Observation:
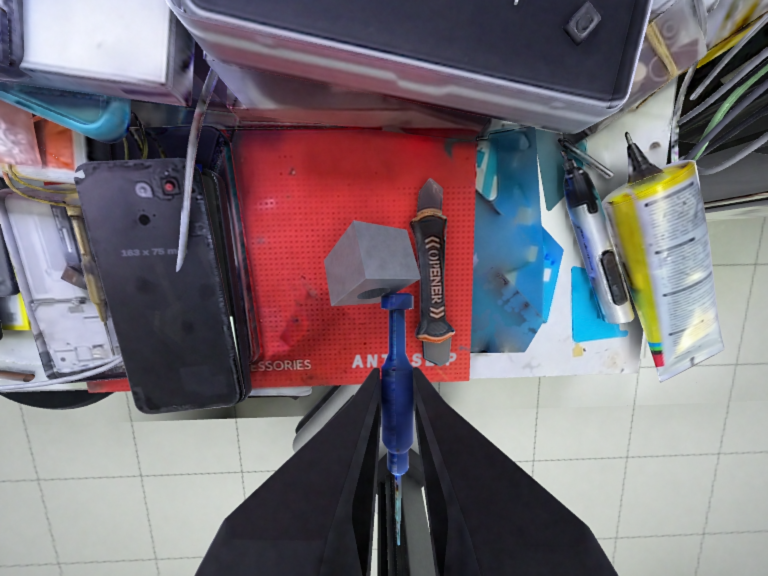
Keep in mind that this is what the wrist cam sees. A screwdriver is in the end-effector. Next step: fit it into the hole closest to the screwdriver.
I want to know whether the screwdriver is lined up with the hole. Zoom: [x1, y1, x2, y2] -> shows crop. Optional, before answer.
[300, 240, 500, 440]
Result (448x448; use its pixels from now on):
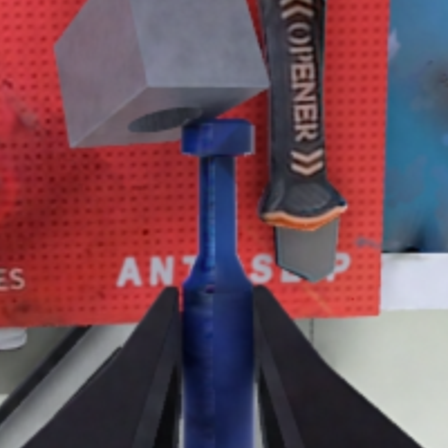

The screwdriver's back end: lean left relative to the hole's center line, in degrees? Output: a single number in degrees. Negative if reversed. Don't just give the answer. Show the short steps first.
Leading end at (216, 120)
50 mm back along its center line: (218, 347)
If it were straight, that would be at (275, 354)
The difference has a component of 54.0 px left
At about 4.76 px/mm, that's 54.0 / 4.76 = 11.3 mm
Its back end leans asin(11.3 / 50) = 13° that way, so its leading end points right
So: +13

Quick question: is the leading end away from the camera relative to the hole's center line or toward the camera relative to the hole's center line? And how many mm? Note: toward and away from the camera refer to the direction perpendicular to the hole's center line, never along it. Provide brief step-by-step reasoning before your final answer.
Leading end at (216, 120), hole at (165, 120)
Gap along the axis ≈ 2.2 mm
Pushed straight in, it lands at (214, 110)
Its miss has a component of 1.8 px away from the camera
Scale that way ≈ 1.15 px/mm
Offset = 1.8 / 1.15 = 1.6 mm
So: 1.6 mm away

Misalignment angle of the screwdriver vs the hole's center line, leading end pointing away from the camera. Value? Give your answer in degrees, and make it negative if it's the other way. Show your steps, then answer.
If it were straight, the screwdriver would be seen about 76° from end-on
It's seen about 86° from end-on
Its back end leans 86 - 76 = 10° away from the camera, so its leading end points toward the camera
So: -10
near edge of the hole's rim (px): (160, 110)
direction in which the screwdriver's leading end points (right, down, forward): [0.00, -1.00, 0.09]
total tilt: 17 deg
